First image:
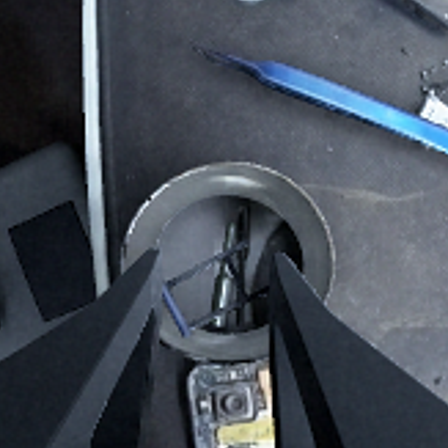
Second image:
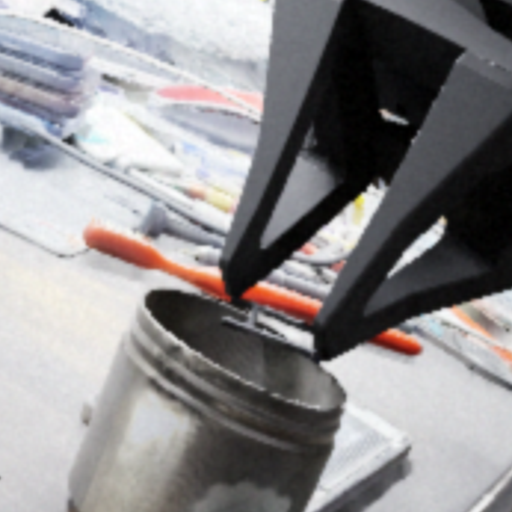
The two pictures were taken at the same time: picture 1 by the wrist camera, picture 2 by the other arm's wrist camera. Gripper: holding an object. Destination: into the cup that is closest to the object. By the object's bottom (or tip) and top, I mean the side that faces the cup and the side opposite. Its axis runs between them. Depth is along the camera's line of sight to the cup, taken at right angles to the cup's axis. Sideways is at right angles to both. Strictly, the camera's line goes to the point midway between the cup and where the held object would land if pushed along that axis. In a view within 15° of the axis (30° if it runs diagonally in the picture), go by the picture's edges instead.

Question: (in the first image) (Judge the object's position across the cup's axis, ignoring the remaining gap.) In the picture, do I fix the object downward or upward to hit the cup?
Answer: Fix it upward in the picture.

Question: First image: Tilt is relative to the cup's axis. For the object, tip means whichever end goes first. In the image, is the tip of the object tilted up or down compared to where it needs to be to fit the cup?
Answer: down

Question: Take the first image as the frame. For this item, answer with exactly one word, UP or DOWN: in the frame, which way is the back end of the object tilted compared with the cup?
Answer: UP

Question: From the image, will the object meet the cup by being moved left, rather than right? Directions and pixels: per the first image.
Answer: No

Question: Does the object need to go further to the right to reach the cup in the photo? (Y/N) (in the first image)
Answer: Y

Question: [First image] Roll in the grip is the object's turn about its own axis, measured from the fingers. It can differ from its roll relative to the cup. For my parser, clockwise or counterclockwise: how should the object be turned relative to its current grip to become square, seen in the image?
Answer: clockwise

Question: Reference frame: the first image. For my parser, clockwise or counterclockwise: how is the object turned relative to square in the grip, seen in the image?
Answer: counterclockwise

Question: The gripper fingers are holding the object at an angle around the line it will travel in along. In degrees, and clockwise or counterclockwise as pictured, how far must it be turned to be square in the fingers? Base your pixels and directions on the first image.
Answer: 30 degrees, clockwise
